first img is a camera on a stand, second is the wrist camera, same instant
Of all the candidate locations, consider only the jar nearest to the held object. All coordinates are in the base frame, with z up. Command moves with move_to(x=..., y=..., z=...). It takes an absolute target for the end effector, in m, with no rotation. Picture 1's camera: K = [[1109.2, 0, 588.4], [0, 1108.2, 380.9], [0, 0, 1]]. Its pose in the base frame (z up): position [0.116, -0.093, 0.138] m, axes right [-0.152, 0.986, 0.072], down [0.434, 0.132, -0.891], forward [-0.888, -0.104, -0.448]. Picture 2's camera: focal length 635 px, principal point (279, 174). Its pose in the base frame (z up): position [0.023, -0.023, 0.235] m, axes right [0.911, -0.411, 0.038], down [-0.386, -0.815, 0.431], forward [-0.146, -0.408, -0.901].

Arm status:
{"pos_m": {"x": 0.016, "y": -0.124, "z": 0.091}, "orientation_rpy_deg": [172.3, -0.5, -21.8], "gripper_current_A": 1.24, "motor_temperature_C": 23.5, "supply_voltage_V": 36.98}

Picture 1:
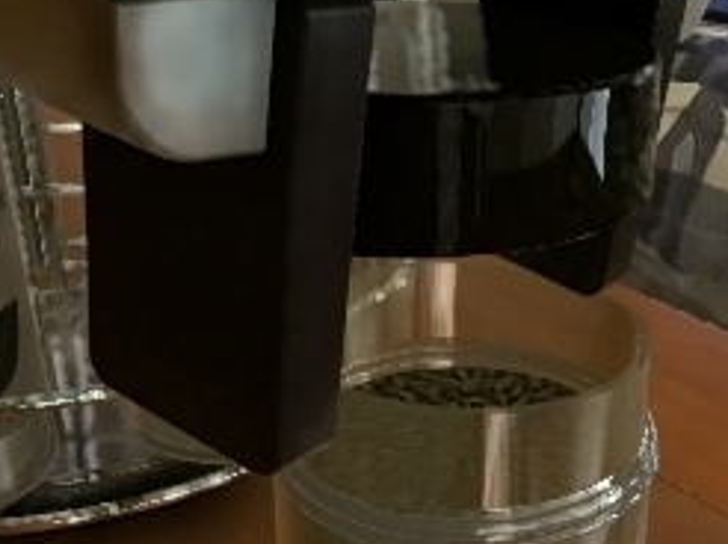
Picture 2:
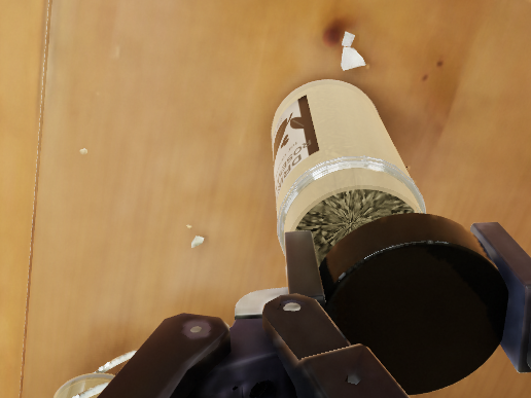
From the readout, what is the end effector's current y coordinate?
-0.124
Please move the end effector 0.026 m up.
move_to(x=0.016, y=-0.124, z=0.117)
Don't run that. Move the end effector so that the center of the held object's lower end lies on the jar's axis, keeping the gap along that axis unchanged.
move_to(x=0.009, y=-0.120, z=0.091)
